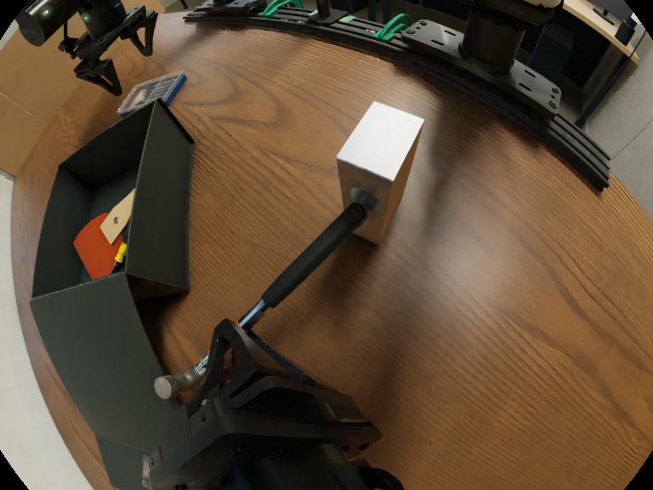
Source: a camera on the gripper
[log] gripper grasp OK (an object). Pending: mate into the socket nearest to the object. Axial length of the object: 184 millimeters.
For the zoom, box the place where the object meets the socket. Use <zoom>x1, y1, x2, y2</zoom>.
<zoom>300, 160, 460, 320</zoom>
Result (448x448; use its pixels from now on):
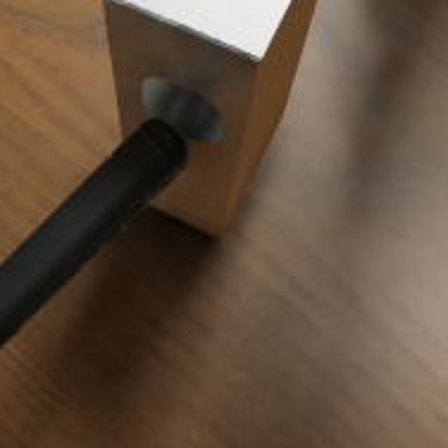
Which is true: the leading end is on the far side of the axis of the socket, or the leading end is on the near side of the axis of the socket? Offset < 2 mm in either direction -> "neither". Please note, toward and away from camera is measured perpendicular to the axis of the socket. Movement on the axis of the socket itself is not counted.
Far side
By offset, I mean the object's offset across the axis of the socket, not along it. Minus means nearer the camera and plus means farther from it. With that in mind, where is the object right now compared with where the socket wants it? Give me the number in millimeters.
+5.8 mm
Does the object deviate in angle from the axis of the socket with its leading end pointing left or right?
Right
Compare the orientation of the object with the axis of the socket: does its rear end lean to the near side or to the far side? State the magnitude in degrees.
14° to the far side
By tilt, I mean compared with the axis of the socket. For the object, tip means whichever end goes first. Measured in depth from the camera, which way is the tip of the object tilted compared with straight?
Toward the camera
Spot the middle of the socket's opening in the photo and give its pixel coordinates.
[181, 112]
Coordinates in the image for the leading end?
[177, 133]
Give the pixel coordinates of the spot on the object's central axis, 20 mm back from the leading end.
[110, 199]
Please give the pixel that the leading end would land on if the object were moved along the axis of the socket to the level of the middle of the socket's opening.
[181, 125]
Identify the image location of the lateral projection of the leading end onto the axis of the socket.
[176, 120]
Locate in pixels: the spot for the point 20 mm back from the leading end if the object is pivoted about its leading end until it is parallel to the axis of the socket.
[132, 212]
